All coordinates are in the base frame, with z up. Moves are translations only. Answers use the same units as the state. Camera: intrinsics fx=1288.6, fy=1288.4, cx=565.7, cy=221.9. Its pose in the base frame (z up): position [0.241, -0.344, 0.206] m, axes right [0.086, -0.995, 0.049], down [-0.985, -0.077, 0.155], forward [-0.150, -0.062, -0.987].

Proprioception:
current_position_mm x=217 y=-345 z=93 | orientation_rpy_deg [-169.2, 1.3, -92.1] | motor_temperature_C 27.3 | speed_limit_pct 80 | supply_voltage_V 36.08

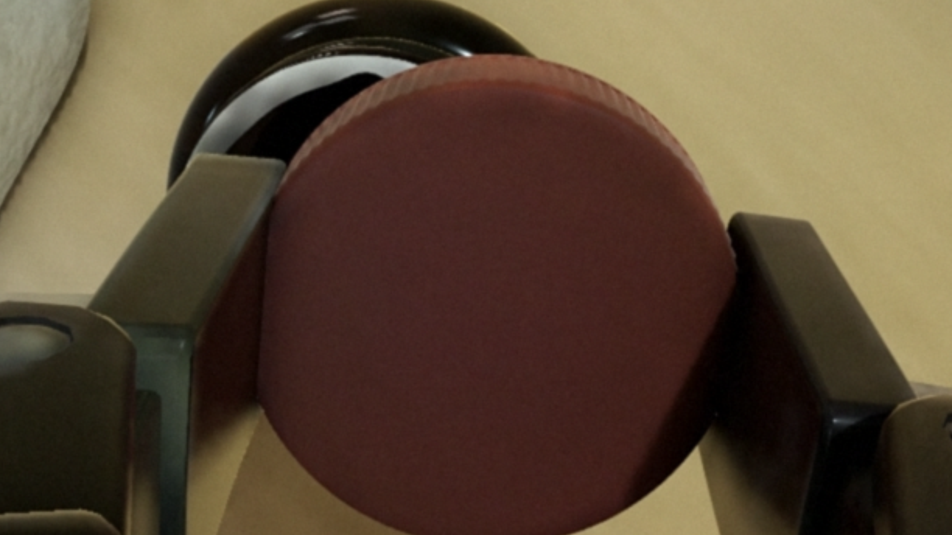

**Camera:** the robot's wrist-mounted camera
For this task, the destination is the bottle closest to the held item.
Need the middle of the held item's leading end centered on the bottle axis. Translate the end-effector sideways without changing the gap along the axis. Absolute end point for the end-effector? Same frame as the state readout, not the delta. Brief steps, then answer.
Now at x=217 y=-345 z=93
Move by x=1 y=12 z=0
x: 217 + 1 = 218
y: -345 + 12 = -333
z: 93 + 0 = 93
Answer: x=218 y=-333 z=93
